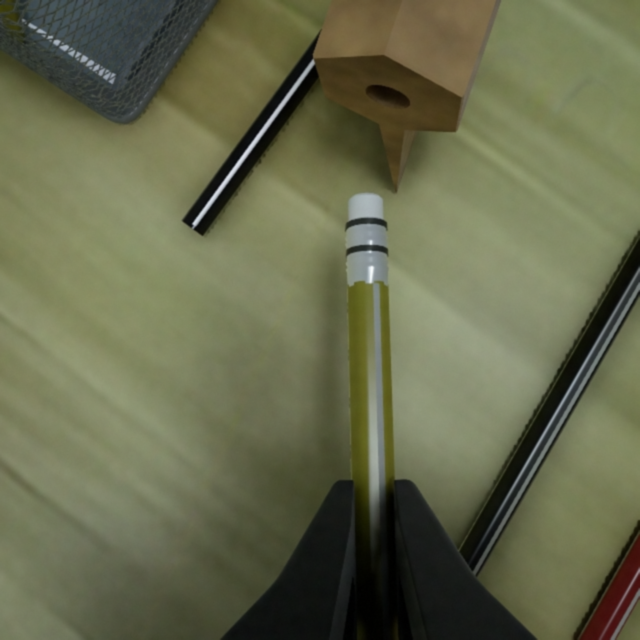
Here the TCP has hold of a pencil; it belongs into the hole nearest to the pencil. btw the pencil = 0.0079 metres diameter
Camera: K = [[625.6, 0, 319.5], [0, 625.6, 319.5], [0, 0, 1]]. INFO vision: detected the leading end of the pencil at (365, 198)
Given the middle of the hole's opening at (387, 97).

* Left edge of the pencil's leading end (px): (348, 197)
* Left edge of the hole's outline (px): (365, 89)
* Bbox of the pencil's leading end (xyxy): [348, 191, 382, 204]
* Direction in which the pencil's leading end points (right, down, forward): [-0.01, -0.98, 0.18]
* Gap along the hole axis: 1.8 cm
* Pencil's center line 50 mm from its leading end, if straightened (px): (279, 449)
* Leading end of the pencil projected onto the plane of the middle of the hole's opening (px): (395, 110)

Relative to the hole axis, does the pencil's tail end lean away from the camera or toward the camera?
Toward

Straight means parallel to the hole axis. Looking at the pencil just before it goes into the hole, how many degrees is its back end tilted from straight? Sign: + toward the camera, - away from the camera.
+9.0°

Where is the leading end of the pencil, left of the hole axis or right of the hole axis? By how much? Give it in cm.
Right, 0.2 cm

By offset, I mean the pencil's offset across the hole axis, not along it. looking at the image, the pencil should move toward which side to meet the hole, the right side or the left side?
the left side

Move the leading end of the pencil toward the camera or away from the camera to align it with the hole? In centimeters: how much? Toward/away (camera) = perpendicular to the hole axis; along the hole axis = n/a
Toward, 0.5 cm

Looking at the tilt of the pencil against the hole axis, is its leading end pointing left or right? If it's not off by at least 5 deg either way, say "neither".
Left

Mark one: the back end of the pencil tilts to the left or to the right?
right
